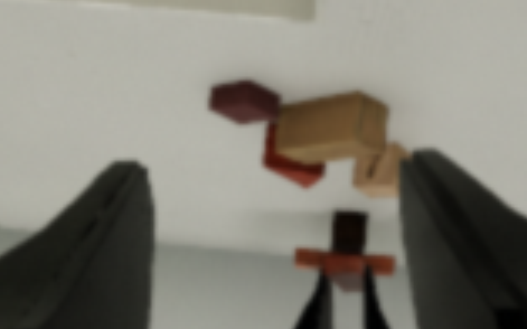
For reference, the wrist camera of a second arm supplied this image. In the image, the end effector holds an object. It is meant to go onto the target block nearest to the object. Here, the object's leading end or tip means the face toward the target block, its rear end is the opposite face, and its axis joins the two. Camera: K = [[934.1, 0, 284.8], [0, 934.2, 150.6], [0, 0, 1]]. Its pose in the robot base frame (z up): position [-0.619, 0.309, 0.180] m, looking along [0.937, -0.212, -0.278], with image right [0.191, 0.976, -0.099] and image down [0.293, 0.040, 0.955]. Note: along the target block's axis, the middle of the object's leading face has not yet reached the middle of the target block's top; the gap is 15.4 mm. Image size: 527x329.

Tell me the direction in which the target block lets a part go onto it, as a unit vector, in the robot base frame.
[0.00, 0.00, -1.00]
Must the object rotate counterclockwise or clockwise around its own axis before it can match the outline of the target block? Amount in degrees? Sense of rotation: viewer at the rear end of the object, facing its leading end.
clockwise, 13°
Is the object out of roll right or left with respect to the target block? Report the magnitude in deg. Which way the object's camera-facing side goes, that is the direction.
left, 13°
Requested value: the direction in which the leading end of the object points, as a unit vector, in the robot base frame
[0.03, -0.10, -1.00]
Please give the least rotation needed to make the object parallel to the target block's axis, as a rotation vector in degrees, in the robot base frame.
[5, 1, 0]
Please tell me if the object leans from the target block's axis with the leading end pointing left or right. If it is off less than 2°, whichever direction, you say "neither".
left
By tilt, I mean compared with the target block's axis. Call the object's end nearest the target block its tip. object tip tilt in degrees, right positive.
-5
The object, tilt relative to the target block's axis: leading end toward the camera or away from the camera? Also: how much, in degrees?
away, 2°
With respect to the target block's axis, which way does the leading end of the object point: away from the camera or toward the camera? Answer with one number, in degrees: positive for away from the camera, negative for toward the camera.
2
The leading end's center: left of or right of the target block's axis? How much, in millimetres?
Unclear from this view: probably between 2.0 mm right and 14.0 mm right. A closer look or another angle would help.
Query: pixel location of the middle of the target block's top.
[347, 247]
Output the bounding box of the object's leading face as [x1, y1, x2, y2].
[323, 255, 375, 276]
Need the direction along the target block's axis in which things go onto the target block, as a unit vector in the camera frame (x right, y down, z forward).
[0.10, -0.96, 0.28]
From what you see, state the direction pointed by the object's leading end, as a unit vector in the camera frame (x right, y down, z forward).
[0.01, -0.95, 0.32]
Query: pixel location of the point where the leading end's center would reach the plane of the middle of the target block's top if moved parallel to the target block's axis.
[352, 249]
